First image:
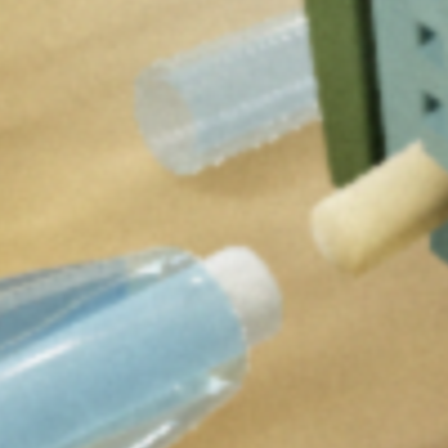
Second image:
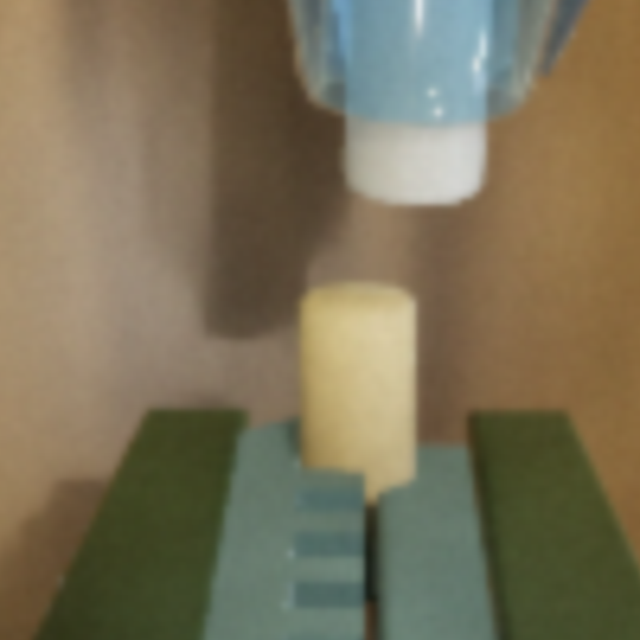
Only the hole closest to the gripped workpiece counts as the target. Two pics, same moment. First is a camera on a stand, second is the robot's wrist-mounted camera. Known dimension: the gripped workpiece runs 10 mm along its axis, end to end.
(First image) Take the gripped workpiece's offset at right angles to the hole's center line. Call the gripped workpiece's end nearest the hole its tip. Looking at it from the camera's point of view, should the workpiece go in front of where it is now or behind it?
behind
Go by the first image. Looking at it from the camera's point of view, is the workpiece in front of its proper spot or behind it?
front
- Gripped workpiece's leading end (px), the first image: (334, 243)
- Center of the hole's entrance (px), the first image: (254, 290)
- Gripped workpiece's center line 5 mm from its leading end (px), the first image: (426, 185)
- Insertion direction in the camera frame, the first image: [-0.87, 0.43, -0.24]
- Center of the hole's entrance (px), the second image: (412, 184)
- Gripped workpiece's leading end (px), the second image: (357, 294)
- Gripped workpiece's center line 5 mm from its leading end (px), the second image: (357, 450)
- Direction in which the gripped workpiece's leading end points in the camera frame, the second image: [0.01, -0.94, -0.34]
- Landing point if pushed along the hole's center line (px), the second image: (360, 203)
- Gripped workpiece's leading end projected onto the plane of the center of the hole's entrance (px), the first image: (278, 271)
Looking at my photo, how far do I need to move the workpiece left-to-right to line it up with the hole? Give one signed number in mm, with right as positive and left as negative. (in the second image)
+1.6 mm
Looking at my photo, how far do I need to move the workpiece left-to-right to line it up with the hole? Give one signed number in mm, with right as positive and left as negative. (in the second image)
+1.6 mm
